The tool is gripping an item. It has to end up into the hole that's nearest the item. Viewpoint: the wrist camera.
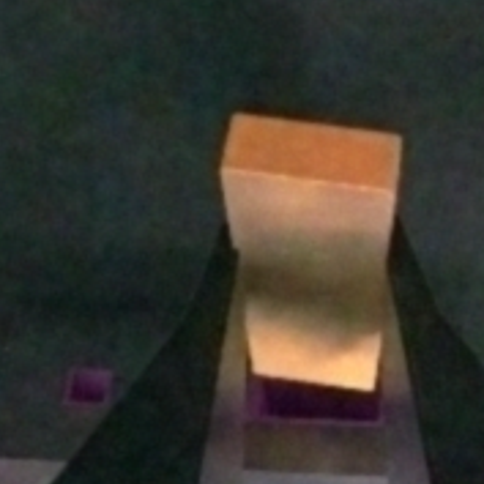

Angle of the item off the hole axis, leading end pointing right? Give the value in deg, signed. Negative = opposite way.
0
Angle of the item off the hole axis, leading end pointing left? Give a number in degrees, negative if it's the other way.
0
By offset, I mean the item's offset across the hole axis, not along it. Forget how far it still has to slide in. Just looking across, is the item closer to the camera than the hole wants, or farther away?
closer
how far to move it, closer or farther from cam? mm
farther, 3.0 mm
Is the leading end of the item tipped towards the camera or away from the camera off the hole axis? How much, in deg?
11° away
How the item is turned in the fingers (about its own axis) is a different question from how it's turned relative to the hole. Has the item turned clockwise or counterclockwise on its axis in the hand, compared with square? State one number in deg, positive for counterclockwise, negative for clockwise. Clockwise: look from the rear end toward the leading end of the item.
-10
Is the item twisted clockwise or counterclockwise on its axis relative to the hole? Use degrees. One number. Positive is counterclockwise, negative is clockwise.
-6
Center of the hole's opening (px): (320, 397)
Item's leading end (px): (317, 361)
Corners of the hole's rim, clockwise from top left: (263, 373), (380, 378), (378, 421), (258, 416)
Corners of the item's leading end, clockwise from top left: (261, 331), (380, 348), (373, 391), (253, 374)
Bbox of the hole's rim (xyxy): [258, 373, 380, 421]
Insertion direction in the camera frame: [0.02, 0.51, 0.86]
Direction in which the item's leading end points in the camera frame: [0.00, 0.34, 0.94]
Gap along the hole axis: 18.6 mm
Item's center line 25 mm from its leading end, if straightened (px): (313, 285)
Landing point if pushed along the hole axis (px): (319, 409)
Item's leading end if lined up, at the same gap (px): (318, 348)
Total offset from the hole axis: 3.0 mm
